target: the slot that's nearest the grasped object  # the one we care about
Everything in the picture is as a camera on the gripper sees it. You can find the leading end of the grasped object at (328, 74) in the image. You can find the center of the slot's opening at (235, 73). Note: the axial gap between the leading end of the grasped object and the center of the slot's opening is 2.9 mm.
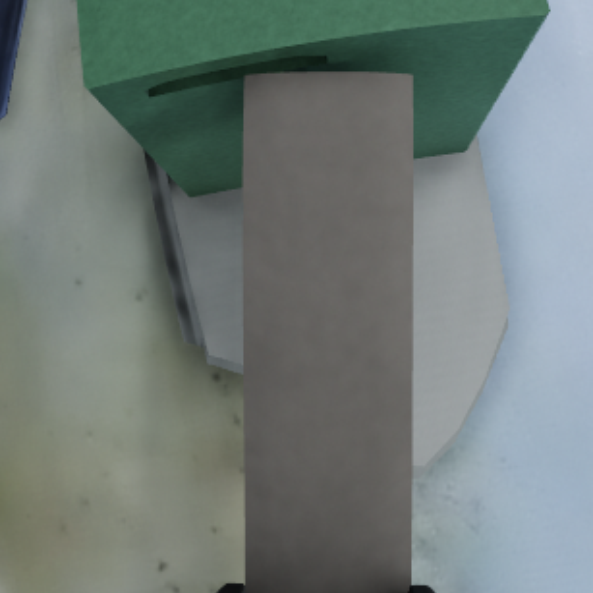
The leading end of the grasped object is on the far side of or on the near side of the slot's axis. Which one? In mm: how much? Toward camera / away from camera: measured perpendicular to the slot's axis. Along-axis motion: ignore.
Near side, 0.4 mm

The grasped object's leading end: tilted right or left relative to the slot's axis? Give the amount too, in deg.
Right, 10 degrees
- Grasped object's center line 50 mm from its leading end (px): (328, 408)
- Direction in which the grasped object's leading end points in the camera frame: [0.00, -1.00, -0.06]
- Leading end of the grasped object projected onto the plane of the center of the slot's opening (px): (325, 56)
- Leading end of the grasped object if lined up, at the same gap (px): (237, 90)
